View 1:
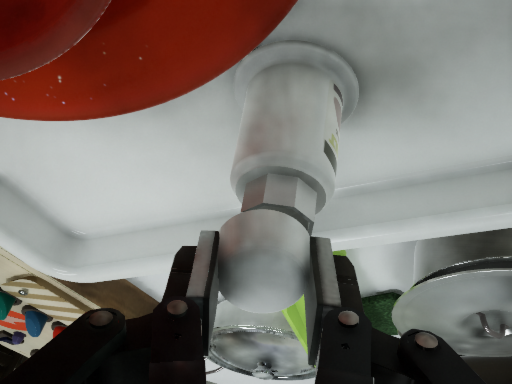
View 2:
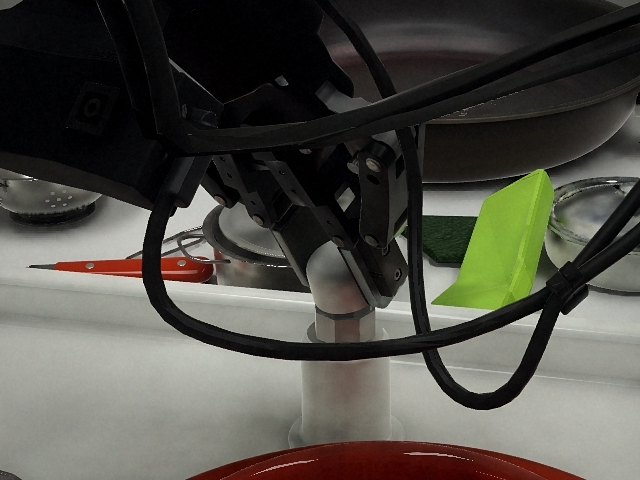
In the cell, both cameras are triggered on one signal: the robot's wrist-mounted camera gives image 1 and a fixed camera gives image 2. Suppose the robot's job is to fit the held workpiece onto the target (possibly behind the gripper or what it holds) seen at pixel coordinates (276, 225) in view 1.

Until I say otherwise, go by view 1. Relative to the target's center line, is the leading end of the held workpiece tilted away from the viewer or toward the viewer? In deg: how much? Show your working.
If it were straight, the held workpiece would be seen about 59° from end-on
It's seen about 40° from end-on
Its rear end leans 59 - 40 = 19° toward the viewer, so its leading end points away from the viewer
=> 19 deg away
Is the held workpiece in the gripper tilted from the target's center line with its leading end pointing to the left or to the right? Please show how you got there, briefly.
Leading end at (263,248)
10 mm back along its center line: (262,269)
If it were straight, that would be at (258,275)
The difference has a component of 2.3 px to the right
At about 3.17 px/mm, that's 2.3 / 3.17 = 0.7 mm
Its rear end leans asin(0.7 / 10) = 4° that way, so its leading end points to the left
=> Left
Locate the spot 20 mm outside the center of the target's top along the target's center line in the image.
(268,277)
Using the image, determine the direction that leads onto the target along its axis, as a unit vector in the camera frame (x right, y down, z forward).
[0.14, -0.79, 0.59]
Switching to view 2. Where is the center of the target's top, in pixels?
(344,305)
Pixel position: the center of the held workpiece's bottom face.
(350,287)
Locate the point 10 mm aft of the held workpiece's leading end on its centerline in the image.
(343,269)
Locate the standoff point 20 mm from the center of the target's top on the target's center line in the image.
(344,262)
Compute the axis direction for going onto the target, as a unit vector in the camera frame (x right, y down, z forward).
[0.02, 0.90, 0.44]
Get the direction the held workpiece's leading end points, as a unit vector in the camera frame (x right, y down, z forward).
[0.30, 0.76, 0.58]
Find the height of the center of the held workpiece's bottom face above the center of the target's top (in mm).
9.6
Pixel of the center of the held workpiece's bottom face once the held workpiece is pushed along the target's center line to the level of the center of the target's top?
(350,307)
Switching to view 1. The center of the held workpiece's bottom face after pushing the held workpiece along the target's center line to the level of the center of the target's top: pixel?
(266,224)
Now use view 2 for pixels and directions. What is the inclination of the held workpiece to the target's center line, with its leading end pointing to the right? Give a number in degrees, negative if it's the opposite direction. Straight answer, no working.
+16
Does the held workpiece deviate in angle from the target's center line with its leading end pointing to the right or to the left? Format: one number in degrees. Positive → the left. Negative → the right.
-16
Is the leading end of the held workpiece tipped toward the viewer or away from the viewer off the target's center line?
Away
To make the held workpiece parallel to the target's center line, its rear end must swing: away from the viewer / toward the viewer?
Away
